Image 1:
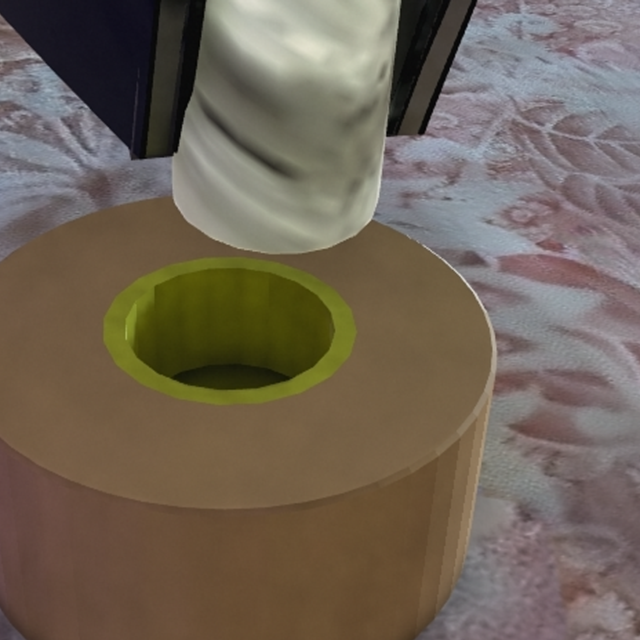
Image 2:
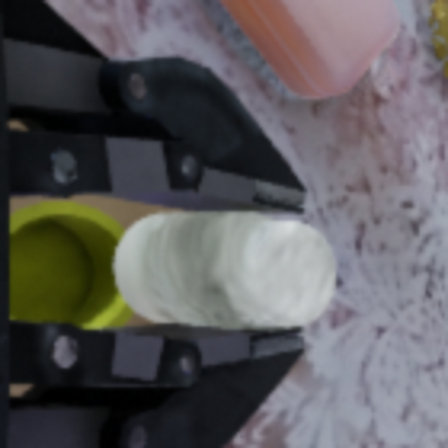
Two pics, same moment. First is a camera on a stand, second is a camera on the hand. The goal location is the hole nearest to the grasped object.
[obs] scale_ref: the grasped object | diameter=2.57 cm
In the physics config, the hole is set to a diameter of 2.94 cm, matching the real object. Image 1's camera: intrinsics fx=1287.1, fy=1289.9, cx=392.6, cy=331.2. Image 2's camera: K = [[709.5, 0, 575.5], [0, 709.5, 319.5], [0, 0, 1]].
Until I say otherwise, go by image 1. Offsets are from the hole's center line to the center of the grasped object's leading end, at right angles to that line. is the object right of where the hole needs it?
yes

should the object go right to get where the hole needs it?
no

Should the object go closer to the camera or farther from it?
Farther

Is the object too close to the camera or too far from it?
Too close

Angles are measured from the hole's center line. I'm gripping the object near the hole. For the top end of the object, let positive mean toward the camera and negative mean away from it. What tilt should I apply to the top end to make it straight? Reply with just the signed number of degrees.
-1.7
